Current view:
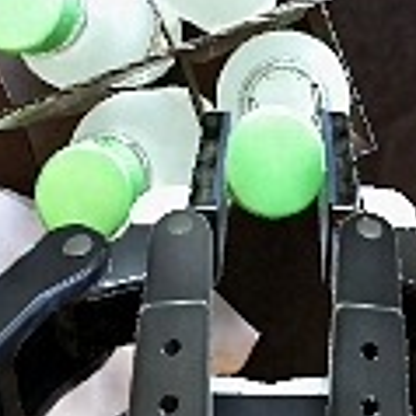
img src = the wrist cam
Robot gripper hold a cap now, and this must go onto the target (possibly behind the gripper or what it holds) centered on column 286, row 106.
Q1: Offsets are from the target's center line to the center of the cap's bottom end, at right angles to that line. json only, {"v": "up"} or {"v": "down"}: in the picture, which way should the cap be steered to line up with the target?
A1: {"v": "up"}
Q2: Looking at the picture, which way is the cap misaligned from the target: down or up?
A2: Down
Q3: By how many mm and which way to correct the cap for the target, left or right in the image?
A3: 3 mm right
